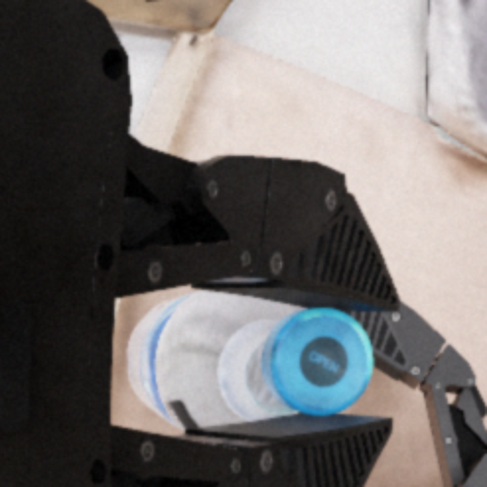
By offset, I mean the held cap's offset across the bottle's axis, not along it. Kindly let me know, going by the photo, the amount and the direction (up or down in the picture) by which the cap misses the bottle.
Up, 5.3 mm

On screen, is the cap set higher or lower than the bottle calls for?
higher

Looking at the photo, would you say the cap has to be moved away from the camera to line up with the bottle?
No

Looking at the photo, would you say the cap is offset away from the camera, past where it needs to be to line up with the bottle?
Yes

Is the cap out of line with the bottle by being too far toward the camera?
No

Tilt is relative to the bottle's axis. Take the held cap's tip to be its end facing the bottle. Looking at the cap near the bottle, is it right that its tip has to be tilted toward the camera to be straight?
Yes

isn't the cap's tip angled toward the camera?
no
